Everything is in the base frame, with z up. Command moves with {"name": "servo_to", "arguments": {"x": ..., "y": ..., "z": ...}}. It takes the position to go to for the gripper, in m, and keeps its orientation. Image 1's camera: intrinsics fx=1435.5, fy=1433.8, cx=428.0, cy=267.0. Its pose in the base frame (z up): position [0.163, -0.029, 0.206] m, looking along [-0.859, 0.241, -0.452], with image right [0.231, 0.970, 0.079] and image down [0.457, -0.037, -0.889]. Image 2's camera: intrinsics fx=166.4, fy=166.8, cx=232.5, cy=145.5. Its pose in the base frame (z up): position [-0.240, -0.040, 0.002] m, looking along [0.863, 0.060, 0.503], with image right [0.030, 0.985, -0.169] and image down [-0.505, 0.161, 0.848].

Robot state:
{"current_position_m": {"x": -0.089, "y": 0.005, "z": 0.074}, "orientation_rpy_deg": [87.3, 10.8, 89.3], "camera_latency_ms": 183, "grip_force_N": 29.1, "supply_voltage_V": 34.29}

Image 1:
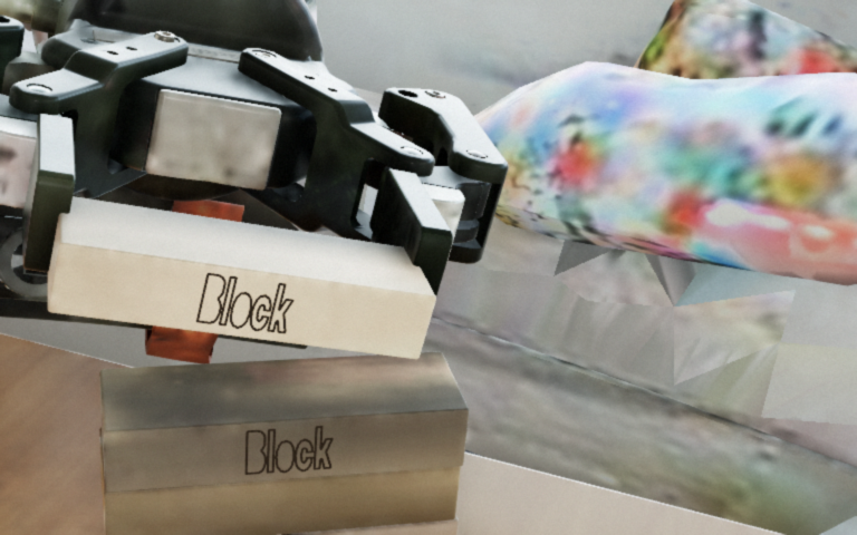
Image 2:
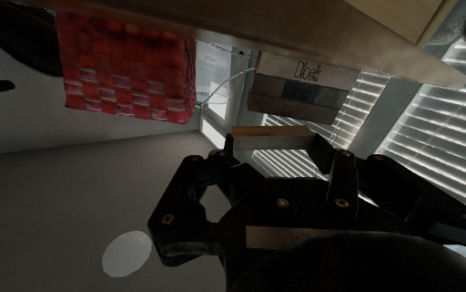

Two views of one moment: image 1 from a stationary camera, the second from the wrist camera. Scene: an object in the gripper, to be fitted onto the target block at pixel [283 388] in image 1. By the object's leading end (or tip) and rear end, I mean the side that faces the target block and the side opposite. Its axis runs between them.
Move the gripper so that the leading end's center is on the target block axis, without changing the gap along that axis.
{"name": "servo_to", "arguments": {"x": -0.086, "y": 0.015, "z": 0.074}}
